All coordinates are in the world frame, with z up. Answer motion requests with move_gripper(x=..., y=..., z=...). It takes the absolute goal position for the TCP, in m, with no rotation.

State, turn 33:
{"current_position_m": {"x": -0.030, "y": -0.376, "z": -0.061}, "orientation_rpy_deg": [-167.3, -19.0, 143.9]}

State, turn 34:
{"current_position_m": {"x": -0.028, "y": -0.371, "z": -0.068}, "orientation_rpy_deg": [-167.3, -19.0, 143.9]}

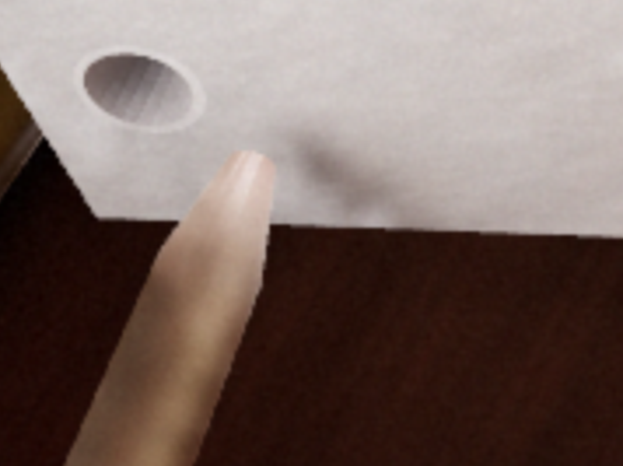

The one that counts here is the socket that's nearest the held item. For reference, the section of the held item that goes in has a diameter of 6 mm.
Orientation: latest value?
[-167.3, -19.0, 143.9]
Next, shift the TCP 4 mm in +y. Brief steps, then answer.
Now at {"x": -0.028, "y": -0.371, "z": -0.068}
Move by {"x": 0.000, "y": 0.004, "z": 0.000}
x: -0.028 + 0.000 = -0.028
y: -0.371 + 0.004 = -0.367
z: -0.068 + 0.000 = -0.068
Answer: move_gripper(x=-0.028, y=-0.367, z=-0.068)
